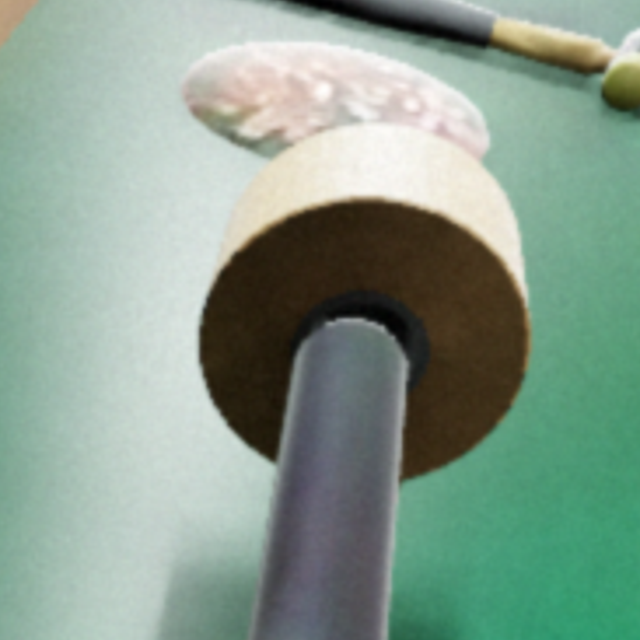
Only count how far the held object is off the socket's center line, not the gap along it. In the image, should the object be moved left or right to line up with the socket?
Right
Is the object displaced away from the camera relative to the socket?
No
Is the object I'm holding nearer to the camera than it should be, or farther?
It's nearer than it should be.
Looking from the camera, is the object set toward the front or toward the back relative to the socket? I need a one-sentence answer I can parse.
It is set toward the front.
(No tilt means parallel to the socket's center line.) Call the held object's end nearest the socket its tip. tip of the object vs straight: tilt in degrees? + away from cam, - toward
-8°
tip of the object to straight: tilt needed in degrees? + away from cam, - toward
+8°
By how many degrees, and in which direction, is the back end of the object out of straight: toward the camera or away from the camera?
8°, away from the camera
